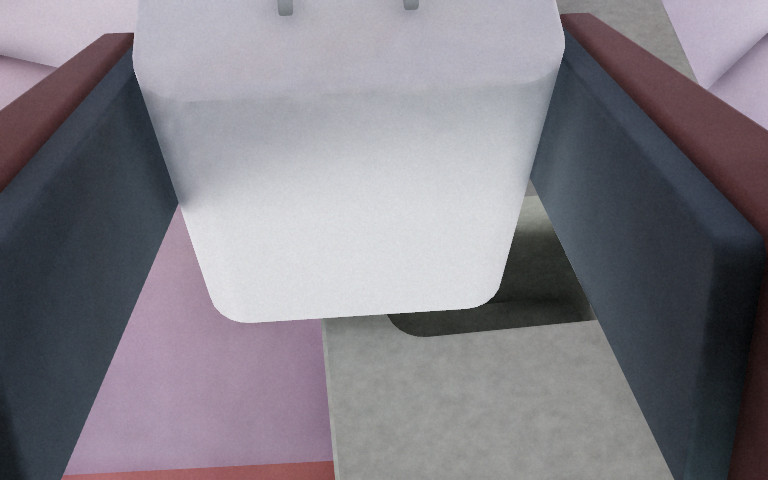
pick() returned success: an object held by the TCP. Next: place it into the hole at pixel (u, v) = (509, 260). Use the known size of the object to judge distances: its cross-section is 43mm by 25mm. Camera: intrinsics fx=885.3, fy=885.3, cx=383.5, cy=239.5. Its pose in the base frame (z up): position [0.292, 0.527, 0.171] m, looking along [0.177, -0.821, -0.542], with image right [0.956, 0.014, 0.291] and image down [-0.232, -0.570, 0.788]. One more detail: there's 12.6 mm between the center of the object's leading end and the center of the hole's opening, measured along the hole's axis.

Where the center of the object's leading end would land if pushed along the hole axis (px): (355, 288)
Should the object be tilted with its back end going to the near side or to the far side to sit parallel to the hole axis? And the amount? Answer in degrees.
4° to the far side
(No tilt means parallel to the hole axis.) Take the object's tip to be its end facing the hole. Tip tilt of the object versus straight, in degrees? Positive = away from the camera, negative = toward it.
+4°
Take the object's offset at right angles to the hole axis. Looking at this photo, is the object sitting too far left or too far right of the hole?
It's sitting too far left.
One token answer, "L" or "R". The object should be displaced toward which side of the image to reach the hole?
R
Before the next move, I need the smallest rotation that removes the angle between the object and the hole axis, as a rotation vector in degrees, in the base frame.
[-4, 0, -1]
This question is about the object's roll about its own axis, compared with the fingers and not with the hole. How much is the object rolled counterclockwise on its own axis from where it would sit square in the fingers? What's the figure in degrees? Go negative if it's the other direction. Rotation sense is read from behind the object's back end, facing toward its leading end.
2
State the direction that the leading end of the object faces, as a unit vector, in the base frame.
[0.02, -1.00, -0.07]
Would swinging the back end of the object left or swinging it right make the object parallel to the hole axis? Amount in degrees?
1° left
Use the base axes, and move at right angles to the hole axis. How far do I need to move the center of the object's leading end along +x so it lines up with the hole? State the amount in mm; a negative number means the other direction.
26.4
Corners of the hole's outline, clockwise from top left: (371, 210), (616, 188), (658, 313), (389, 340)
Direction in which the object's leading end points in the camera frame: [-0.02, 0.51, 0.86]
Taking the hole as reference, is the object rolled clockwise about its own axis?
Yes
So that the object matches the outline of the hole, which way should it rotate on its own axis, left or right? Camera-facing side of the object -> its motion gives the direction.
Right
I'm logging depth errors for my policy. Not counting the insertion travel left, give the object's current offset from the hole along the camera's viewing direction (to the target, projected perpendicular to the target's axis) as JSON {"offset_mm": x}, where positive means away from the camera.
{"offset_mm": -8.9}
